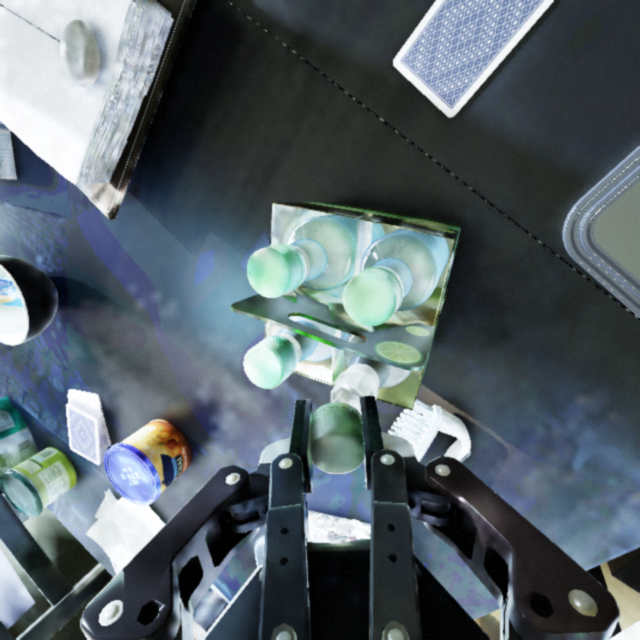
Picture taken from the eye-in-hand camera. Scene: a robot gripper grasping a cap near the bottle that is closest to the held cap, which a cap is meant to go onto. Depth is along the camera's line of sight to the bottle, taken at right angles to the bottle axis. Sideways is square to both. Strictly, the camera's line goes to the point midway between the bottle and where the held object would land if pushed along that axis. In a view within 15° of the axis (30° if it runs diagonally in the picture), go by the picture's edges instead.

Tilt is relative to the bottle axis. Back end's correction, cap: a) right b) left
b
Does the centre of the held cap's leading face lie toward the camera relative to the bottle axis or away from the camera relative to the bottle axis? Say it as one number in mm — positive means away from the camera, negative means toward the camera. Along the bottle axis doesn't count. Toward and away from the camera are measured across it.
3
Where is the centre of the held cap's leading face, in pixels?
(336,422)
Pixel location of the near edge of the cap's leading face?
(348,403)
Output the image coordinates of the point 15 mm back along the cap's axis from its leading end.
(337,445)
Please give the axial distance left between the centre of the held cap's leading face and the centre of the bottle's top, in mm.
16
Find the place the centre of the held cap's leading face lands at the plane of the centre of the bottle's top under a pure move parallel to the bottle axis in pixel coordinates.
(347,406)
